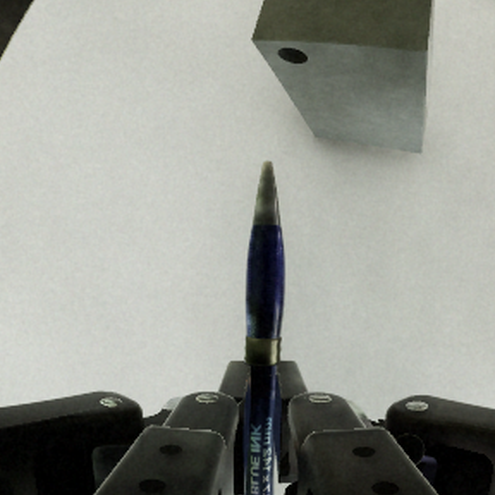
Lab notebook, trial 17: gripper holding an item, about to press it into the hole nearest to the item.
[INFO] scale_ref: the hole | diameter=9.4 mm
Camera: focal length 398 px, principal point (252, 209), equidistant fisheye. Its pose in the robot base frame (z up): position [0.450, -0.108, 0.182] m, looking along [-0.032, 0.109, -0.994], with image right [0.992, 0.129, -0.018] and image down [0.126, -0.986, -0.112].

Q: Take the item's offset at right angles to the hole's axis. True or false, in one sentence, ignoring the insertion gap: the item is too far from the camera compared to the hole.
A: True, it is too far from the camera.

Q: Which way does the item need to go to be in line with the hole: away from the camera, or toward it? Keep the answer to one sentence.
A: It needs to go toward the camera.

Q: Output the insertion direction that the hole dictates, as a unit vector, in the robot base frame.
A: [0.13, 0.99, 0.00]

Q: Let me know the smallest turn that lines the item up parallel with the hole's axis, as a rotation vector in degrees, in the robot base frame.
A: [0, 0, -13]

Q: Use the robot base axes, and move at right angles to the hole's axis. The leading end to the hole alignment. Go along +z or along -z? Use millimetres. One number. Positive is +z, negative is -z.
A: 6

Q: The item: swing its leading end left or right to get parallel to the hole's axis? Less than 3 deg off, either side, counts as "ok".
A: right

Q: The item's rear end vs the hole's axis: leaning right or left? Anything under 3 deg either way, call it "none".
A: right
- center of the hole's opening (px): (292, 55)
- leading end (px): (267, 161)
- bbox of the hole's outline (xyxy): [277, 47, 307, 63]
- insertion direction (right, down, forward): [0.25, -0.96, 0.10]
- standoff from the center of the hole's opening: 33 mm
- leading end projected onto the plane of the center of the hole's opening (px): (292, 65)
